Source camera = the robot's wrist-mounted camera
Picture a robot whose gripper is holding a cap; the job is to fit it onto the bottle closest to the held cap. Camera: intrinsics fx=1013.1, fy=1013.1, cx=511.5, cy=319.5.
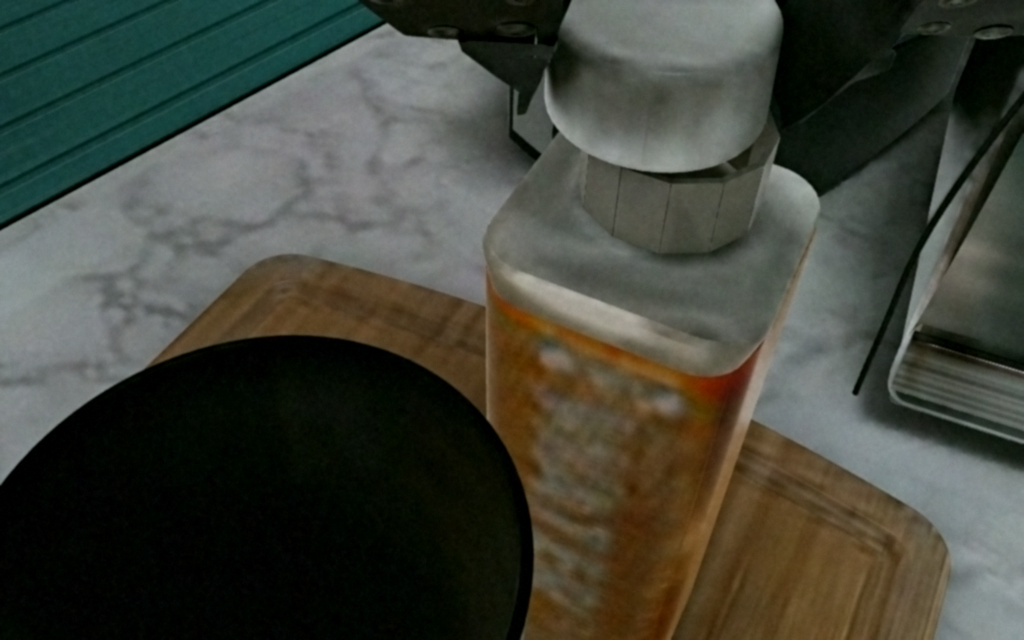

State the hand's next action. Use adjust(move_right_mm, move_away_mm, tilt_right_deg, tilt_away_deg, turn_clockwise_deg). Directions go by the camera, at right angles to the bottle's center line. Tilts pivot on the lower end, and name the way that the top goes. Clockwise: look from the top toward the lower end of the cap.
adjust(5.5, -1.8, 0, 0, 0)
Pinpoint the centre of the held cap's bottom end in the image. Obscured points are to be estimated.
[654, 105]
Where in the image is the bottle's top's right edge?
[779, 136]
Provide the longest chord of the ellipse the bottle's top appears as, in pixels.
195 px
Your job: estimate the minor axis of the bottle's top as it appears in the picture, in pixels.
115 px
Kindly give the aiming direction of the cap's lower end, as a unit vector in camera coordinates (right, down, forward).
[-0.02, 0.67, 0.74]
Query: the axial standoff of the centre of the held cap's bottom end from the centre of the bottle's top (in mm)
1.9 mm
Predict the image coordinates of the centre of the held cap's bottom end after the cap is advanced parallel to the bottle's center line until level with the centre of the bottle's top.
[653, 113]
